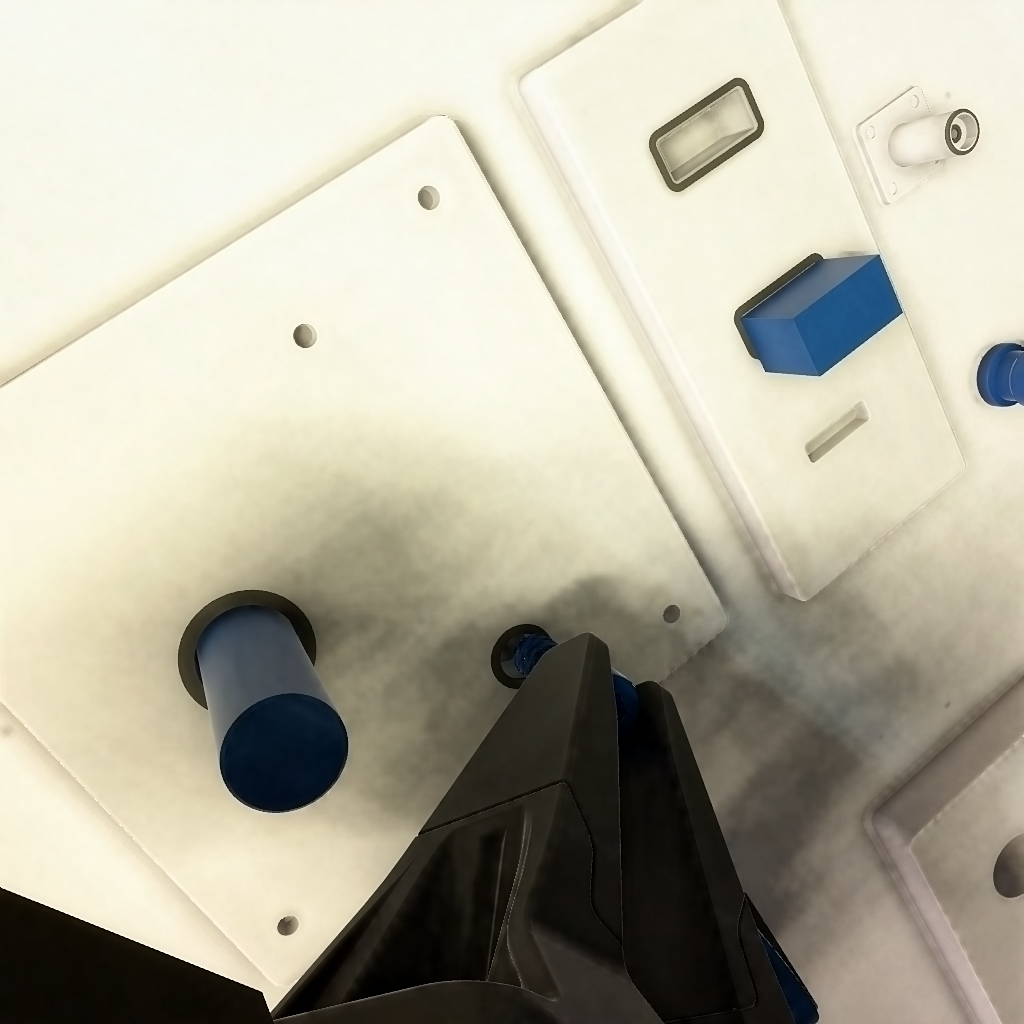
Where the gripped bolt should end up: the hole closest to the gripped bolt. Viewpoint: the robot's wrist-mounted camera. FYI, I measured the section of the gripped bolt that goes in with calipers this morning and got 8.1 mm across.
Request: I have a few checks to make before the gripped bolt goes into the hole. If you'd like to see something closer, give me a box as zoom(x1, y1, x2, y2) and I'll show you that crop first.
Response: zoom(470, 600, 590, 720)
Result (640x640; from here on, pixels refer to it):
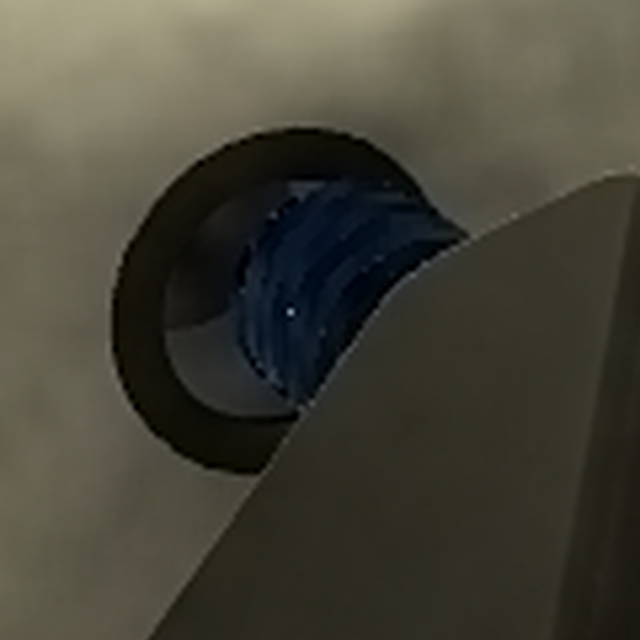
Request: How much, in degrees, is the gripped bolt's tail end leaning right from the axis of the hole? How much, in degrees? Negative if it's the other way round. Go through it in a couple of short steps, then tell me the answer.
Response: Leading end at [337, 284]
10 mm back along its center line: [459, 384]
If it were straight, that would be at [456, 382]
The difference has a component of 3.4 px right
At about 28.39 px/mm, that's 3.4 / 28.39 = 0.1 mm
Its tail end leans asin(0.1 / 10) = 1° that way, so its leading end points left
=> 1
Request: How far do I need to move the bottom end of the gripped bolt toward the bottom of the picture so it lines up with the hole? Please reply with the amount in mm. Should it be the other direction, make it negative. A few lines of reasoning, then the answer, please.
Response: Leading end at [337, 284], hole at [281, 303]
Gap along the axis ≈ 2.2 mm
Pushed straight in, it lands at [313, 264]
Its miss has a component of 34.2 px toward the top of the picture
Scale that way ≈ 27.4 px/mm
Offset = 34.2 / 27.4 = 1.2 mm
=> 1.2
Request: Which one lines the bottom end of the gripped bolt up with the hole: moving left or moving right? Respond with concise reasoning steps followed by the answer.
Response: Leading end at [337, 284], hole at [281, 303]
Gap along the axis ≈ 2.2 mm
Pushed straight in, it lands at [313, 264]
Its miss has a component of 31.9 px right
Scale that way ≈ 26.92 px/mm
Offset = 31.9 / 26.92 = 1.2 mm
=> left
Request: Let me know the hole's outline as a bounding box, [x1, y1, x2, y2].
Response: [163, 181, 398, 425]
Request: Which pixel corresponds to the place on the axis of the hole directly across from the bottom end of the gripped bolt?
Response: [305, 323]
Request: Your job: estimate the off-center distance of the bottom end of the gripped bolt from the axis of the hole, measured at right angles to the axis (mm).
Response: 1.7 mm
